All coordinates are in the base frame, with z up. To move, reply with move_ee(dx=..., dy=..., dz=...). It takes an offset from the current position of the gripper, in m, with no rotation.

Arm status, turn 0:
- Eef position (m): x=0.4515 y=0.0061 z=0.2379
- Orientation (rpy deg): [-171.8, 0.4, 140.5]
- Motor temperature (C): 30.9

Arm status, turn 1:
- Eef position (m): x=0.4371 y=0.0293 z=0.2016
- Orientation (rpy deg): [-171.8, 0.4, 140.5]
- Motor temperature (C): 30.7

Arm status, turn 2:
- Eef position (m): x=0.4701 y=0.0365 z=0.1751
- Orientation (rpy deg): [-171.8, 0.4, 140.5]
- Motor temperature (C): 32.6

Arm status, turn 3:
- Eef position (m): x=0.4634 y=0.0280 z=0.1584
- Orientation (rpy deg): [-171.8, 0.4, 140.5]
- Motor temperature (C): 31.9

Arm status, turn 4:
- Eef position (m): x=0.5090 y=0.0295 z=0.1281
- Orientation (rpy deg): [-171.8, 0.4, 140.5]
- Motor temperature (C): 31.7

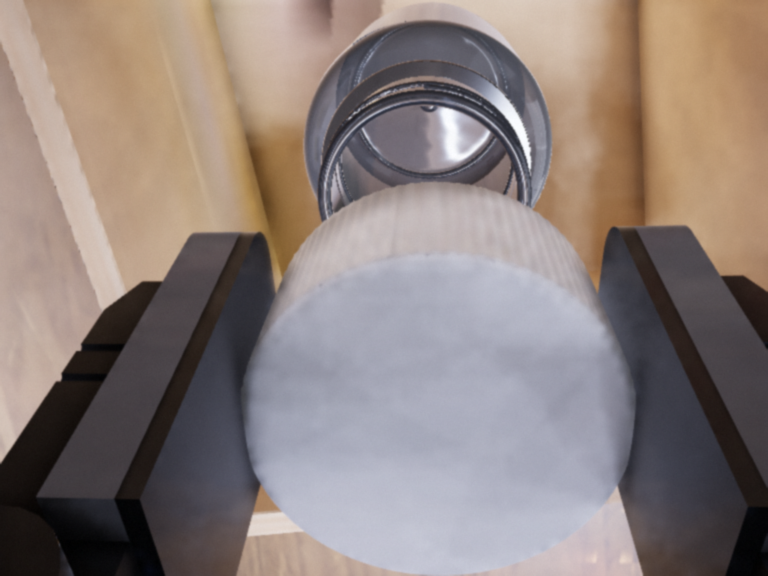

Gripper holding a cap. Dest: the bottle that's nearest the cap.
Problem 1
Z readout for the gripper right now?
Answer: 0.1281
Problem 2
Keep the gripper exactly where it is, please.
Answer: move_ee(dx=0.0000, dy=0.0000, dz=0.0000)
